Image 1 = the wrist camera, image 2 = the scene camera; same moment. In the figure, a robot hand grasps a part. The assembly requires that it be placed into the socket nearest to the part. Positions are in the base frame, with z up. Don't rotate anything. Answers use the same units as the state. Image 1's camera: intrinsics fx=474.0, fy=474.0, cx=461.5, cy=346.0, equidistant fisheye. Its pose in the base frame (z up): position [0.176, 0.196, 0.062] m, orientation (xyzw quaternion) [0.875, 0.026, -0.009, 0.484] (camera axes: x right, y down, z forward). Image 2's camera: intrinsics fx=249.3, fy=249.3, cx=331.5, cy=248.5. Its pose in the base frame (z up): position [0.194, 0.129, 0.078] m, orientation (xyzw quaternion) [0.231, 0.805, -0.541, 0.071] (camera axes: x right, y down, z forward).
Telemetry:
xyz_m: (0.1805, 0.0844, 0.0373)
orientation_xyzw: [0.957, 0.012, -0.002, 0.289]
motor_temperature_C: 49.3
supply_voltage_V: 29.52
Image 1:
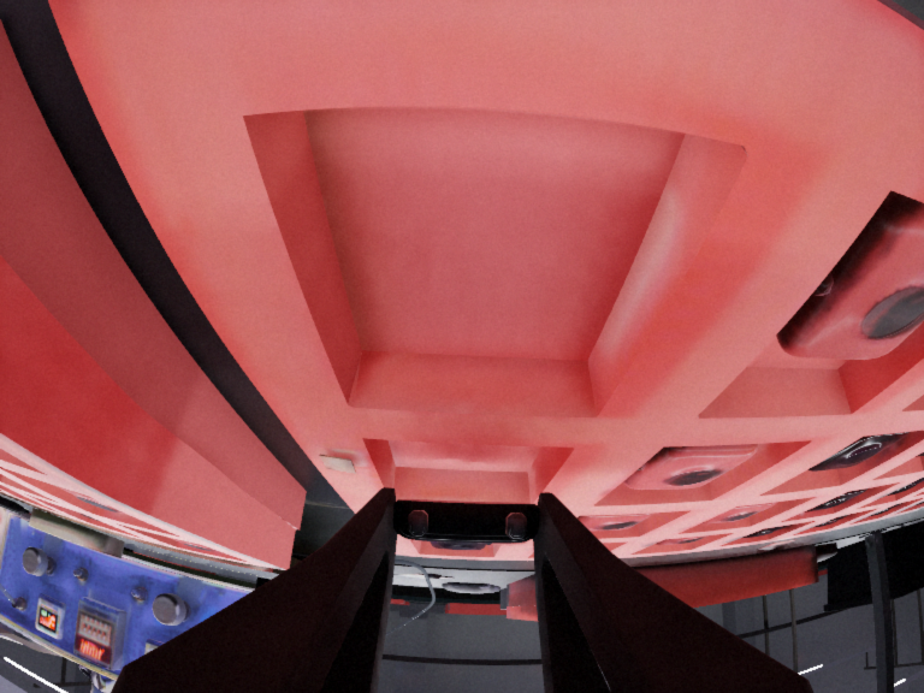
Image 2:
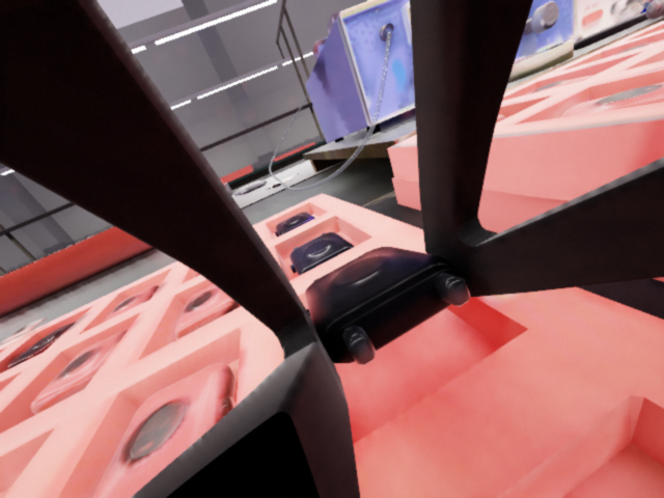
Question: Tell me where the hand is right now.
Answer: (0.1805, 0.0844, 0.0373)
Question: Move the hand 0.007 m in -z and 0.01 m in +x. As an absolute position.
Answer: (0.1905, 0.0844, 0.0303)
